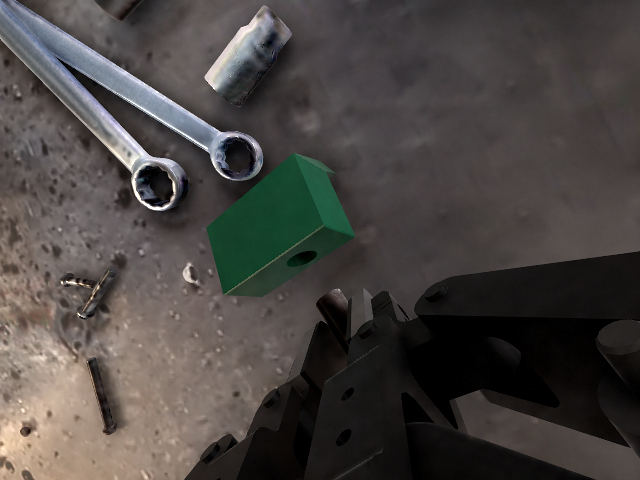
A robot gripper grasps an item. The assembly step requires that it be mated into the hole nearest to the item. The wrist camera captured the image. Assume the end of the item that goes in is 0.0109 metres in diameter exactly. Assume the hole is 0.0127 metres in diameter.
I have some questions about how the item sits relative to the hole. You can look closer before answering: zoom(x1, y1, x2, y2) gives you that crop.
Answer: zoom(240, 220, 390, 370)
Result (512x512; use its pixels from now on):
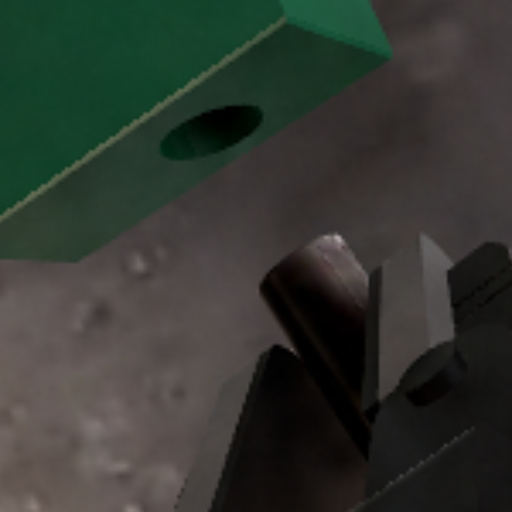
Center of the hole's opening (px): (211, 133)
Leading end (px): (298, 264)
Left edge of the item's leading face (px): (256, 292)
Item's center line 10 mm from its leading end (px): (349, 340)
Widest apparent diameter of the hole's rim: 110 px
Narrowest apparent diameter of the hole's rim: 42 px
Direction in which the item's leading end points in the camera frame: [-0.53, -0.73, 0.43]
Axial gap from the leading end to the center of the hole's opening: 18.2 mm
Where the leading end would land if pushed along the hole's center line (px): (243, 121)

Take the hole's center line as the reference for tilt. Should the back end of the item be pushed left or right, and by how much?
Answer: Left, 12°

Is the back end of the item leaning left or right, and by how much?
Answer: Right, 12°

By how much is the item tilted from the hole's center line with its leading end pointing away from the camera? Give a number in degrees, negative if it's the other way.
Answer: 2
